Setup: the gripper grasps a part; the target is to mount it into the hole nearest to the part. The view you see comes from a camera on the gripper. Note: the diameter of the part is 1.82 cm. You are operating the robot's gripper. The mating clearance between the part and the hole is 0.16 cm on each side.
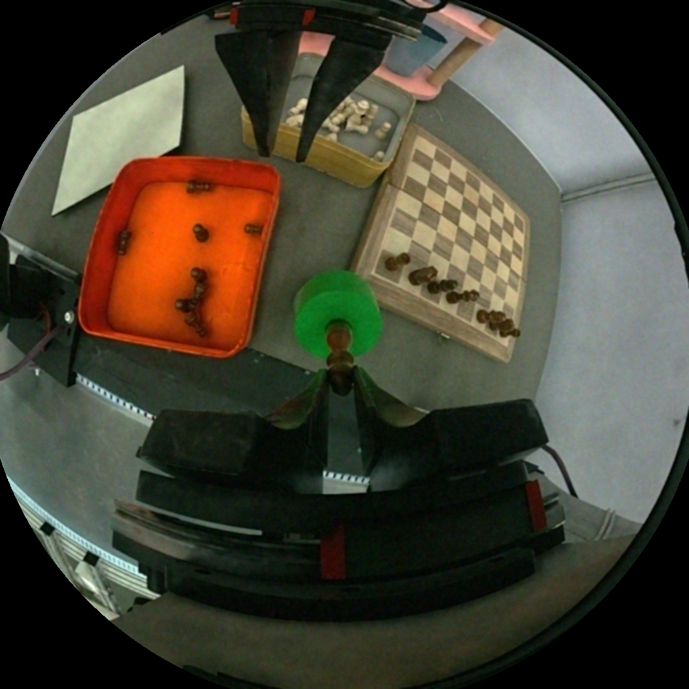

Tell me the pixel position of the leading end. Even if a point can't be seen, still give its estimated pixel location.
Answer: (338, 333)

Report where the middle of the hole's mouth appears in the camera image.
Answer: (338, 329)

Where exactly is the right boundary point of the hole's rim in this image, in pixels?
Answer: (352, 328)

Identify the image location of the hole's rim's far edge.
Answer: (339, 340)

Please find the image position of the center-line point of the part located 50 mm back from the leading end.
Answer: (341, 384)

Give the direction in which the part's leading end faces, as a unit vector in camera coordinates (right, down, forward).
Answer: [-0.04, -0.60, 0.80]

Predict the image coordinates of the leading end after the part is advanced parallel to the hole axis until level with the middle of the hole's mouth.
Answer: (338, 320)

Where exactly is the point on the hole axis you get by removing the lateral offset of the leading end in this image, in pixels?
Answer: (339, 342)

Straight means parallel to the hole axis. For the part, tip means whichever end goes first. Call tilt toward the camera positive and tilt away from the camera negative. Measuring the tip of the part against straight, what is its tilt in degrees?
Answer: -4°

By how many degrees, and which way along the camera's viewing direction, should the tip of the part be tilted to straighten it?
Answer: 4° toward the camera

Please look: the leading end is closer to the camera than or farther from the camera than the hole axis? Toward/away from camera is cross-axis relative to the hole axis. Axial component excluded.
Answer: Closer

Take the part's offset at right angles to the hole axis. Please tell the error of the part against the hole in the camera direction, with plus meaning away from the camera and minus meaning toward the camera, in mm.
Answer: -8.7 mm

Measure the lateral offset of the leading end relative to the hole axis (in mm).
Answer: 8.7 mm
